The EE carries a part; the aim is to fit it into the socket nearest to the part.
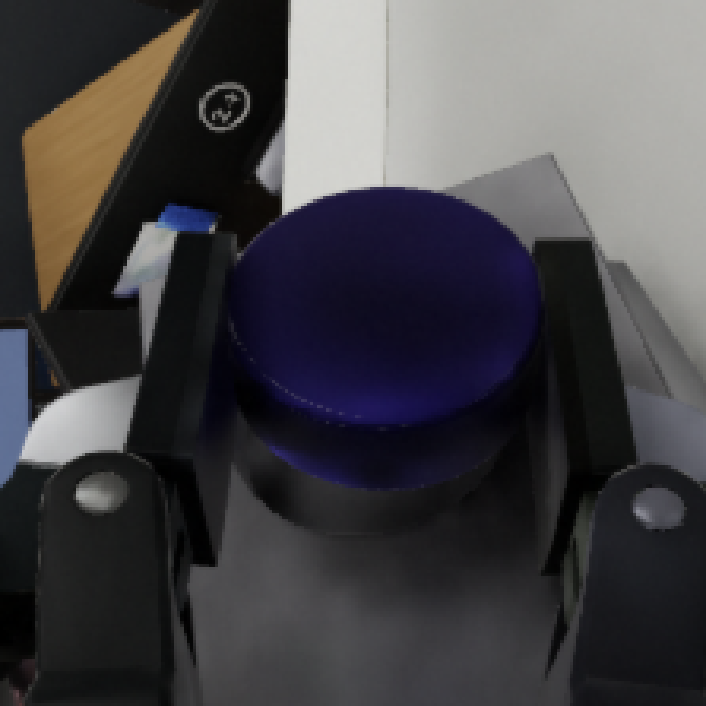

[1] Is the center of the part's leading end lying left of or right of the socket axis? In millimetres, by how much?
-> right, 4 mm

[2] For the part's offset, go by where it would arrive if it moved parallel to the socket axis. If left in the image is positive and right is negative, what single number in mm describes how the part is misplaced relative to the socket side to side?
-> -4 mm

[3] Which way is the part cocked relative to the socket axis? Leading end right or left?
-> left

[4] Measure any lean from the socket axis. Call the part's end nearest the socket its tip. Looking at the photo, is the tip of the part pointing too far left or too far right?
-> It's pointing too far left.

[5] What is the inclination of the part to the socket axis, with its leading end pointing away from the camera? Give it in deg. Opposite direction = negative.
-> -0.6

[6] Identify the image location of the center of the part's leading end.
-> [384, 364]

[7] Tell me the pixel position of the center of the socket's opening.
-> [367, 400]

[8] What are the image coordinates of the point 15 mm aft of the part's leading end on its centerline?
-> [385, 294]

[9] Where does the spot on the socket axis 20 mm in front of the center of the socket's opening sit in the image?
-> [334, 327]

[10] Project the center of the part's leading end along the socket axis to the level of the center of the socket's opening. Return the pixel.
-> [396, 394]
